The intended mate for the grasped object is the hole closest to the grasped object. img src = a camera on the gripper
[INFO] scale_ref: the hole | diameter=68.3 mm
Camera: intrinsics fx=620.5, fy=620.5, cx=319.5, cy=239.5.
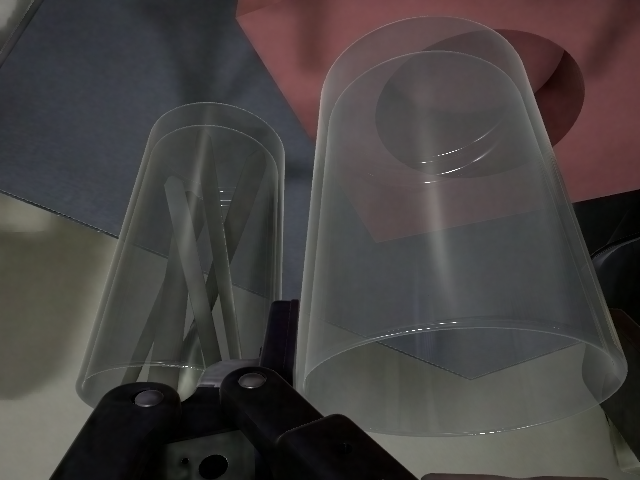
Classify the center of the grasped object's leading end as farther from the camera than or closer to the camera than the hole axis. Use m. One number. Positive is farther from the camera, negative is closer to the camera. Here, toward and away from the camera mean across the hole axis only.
-0.0156

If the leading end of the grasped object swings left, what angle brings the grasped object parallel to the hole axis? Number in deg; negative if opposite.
-1

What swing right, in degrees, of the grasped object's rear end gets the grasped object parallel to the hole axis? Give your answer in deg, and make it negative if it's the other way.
-1

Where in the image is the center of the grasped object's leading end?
x=420, y=96

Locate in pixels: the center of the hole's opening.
x=476, y=113

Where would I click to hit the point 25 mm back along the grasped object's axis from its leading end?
x=427, y=156

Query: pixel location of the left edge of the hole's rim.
x=376, y=130

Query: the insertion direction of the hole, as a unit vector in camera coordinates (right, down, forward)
[0.03, -0.83, 0.55]

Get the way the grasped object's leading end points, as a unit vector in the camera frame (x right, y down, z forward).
[0.01, -0.84, 0.54]

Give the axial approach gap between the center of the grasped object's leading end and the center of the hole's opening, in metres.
0.0035

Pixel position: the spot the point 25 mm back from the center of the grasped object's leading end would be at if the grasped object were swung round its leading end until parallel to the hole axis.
x=426, y=155

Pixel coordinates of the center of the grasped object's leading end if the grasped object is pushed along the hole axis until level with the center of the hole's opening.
x=420, y=88

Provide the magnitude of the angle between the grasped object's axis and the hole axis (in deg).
1
